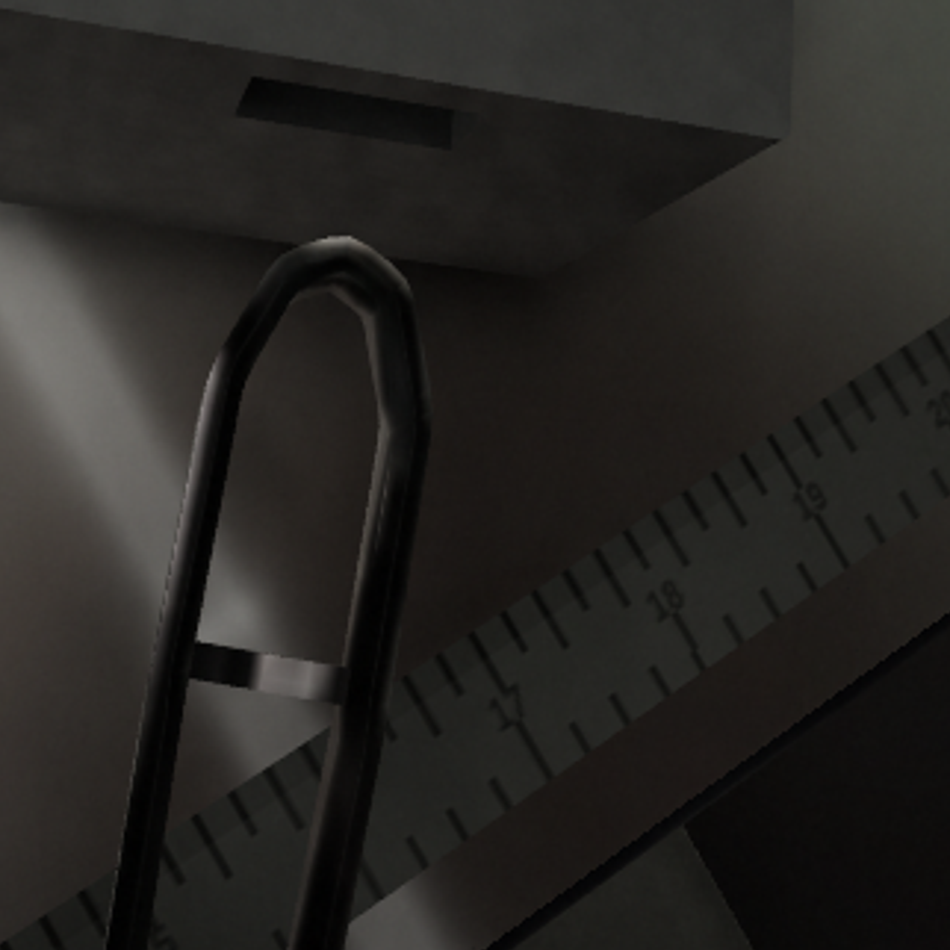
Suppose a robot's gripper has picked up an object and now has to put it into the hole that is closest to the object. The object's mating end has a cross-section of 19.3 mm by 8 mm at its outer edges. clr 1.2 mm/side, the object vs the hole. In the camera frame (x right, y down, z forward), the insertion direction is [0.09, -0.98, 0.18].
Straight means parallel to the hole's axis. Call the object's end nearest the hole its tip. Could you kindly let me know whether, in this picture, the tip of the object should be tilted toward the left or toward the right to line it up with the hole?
The tip should be tilted toward the left.
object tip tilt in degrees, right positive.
6
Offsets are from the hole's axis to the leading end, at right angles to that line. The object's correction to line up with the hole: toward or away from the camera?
Away
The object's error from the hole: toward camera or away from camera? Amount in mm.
Toward camera, 3.0 mm.
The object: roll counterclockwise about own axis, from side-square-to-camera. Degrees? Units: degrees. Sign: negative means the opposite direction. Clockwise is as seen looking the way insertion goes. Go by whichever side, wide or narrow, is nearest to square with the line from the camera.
-6
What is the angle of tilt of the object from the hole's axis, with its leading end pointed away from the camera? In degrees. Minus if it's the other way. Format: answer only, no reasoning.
+2
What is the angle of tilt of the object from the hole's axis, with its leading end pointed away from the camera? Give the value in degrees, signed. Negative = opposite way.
+2
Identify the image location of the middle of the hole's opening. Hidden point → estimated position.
(357, 115)
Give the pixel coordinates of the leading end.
(344, 249)
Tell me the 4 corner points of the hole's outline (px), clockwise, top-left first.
(252, 76), (486, 114), (450, 150), (233, 115)
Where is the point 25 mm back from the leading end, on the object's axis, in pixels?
(288, 527)
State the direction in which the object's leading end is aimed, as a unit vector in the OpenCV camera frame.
[0.20, -0.96, 0.21]
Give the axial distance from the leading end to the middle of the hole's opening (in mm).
13.7
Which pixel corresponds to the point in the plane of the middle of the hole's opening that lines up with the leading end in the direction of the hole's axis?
(357, 103)
